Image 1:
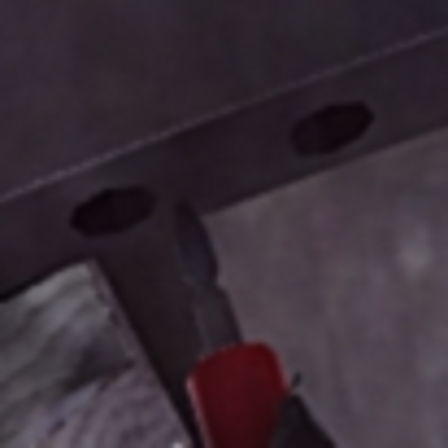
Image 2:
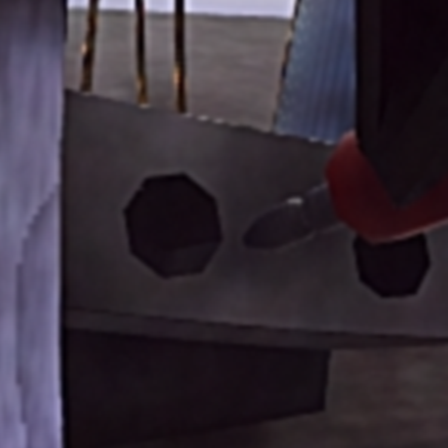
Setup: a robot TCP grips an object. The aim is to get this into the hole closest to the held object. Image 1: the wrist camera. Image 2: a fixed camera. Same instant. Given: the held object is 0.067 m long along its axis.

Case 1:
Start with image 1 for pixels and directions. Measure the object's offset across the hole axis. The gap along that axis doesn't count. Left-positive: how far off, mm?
-11.4 mm

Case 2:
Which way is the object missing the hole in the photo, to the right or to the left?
It's missing it to the right.

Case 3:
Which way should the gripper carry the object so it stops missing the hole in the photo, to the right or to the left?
It should carry it to the left.

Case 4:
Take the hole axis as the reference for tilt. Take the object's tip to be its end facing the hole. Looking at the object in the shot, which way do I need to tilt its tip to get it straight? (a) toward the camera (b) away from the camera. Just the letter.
a

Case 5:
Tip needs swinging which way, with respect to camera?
Toward the camera.

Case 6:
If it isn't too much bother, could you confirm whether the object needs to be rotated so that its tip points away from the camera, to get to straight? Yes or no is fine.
No
